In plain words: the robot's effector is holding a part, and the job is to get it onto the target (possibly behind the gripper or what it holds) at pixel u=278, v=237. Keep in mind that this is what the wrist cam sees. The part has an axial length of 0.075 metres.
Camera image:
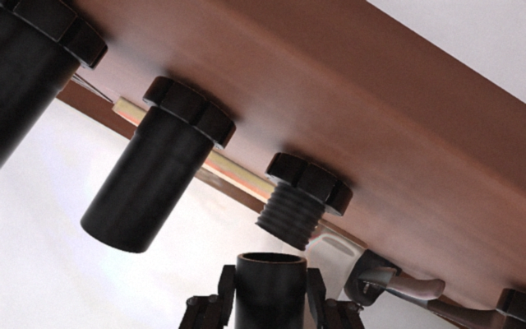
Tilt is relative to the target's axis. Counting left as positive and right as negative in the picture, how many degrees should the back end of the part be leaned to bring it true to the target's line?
27°

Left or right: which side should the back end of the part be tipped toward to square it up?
Left

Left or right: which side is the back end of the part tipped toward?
Right

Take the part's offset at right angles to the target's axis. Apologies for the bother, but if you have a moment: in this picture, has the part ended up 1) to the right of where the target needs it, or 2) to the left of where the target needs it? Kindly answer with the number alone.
1

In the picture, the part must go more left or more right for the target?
More left

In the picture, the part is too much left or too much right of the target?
Too much right
